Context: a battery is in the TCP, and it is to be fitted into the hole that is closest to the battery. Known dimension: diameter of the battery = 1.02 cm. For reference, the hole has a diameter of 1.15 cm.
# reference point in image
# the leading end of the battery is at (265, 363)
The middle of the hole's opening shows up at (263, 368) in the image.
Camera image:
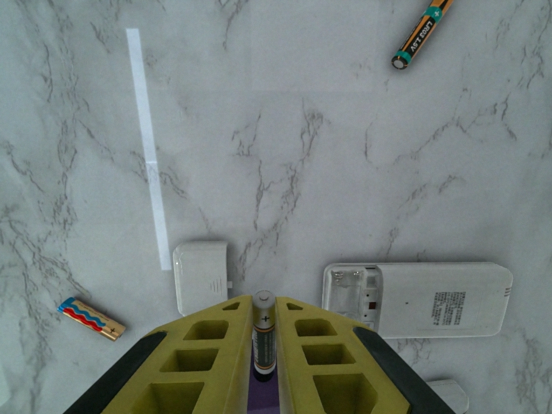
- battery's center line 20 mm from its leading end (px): (264, 336)
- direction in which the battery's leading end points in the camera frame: [-0.01, 0.90, 0.43]
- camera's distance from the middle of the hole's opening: 14.1 cm
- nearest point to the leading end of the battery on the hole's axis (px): (263, 359)
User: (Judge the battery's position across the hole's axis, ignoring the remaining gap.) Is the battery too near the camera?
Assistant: Yes
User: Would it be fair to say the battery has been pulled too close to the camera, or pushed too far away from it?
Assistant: pulled
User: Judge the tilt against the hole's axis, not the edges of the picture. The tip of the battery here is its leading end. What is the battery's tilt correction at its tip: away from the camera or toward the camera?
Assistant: The tip needs 8° away from the camera.
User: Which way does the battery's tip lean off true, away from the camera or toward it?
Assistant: Toward
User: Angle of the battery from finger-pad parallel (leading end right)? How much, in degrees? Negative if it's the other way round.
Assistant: 0
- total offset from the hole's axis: 2 mm
